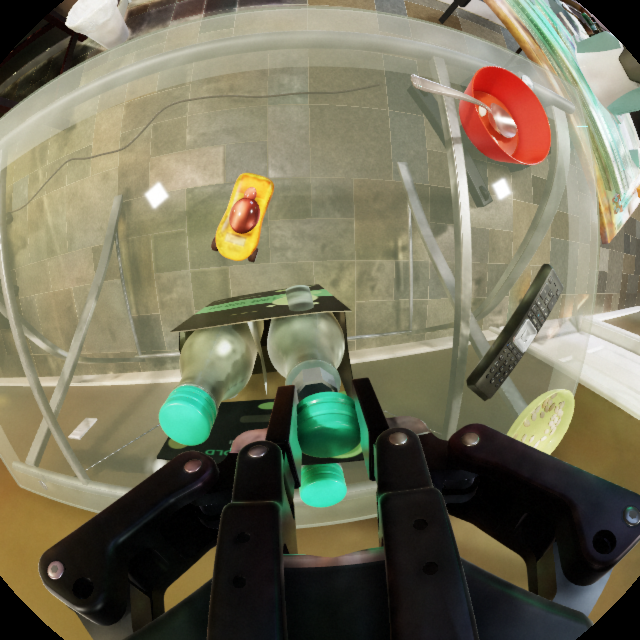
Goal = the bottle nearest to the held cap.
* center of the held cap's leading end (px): (325,411)
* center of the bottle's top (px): (316,400)
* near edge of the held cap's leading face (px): (320,391)
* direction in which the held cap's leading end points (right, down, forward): [-0.09, -0.57, 0.82]
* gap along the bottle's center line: 6.0 mm
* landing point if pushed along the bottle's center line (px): (323,403)
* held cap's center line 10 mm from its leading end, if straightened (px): (328,425)
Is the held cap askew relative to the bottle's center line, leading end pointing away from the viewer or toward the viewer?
toward
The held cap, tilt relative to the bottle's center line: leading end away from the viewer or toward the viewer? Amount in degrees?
19° toward
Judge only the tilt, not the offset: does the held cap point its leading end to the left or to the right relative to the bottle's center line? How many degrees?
4° right
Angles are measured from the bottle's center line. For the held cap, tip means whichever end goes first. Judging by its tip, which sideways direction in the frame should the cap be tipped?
Left
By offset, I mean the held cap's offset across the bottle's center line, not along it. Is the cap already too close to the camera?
No
